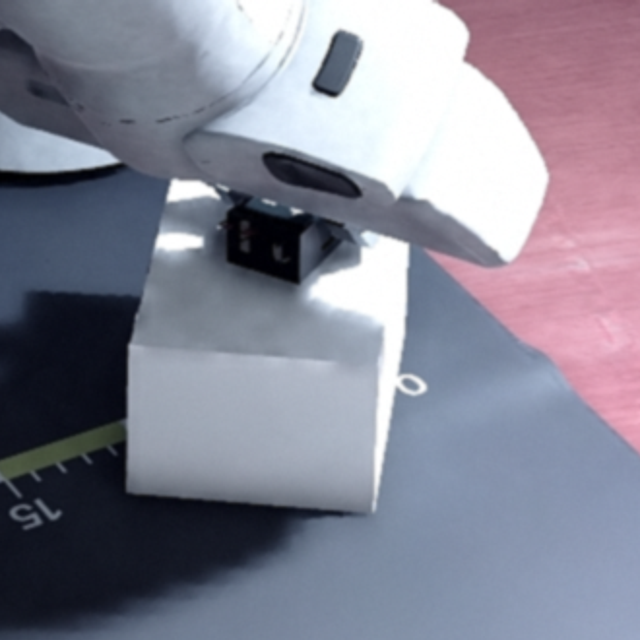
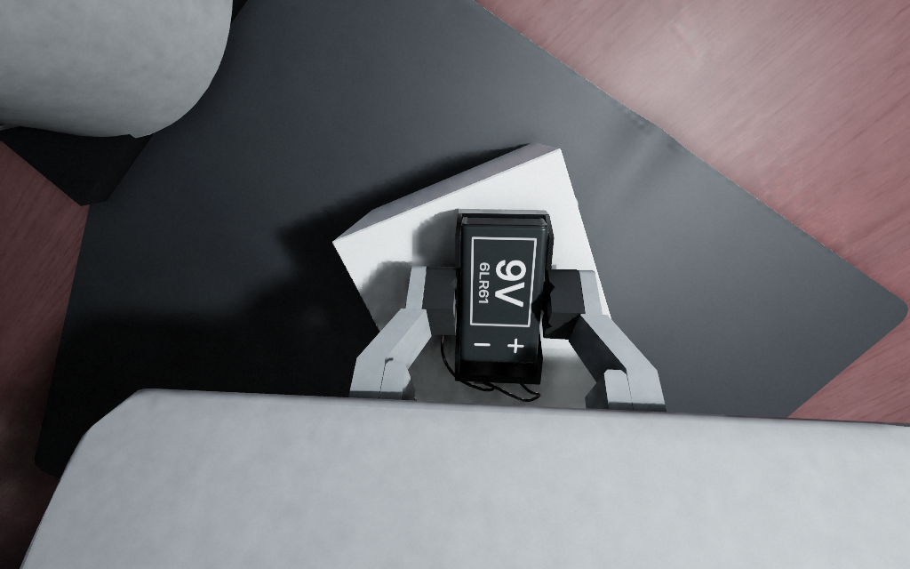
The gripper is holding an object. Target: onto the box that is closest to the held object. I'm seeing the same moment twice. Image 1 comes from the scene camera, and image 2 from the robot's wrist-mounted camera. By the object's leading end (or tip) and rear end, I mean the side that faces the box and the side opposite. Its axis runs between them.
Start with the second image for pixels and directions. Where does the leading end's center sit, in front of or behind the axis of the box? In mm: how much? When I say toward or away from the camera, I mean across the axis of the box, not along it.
in front, 18.4 mm
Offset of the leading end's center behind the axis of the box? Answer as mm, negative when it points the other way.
-18.4
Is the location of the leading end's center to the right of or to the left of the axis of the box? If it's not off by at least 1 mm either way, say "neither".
right
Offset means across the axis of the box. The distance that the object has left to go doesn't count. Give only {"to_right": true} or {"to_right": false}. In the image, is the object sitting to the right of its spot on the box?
{"to_right": true}
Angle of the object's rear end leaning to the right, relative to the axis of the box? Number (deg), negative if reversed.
-0.7
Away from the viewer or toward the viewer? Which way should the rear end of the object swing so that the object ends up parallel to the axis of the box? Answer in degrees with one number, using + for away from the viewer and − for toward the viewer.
0.7
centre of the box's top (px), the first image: (272, 265)
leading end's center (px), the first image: (301, 235)
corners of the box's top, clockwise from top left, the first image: (171, 170), (411, 188), (380, 366), (127, 346)
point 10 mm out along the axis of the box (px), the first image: (273, 241)
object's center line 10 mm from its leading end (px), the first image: (302, 211)
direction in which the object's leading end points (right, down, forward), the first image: [0.00, 0.82, 0.57]
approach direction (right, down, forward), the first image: [0.00, 0.81, 0.58]
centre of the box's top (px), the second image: (493, 329)
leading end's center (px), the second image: (498, 285)
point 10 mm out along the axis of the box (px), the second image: (494, 342)
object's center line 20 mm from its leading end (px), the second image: (500, 308)
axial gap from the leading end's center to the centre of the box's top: 1.9 mm
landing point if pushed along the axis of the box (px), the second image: (498, 283)
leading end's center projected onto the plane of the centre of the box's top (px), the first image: (301, 239)
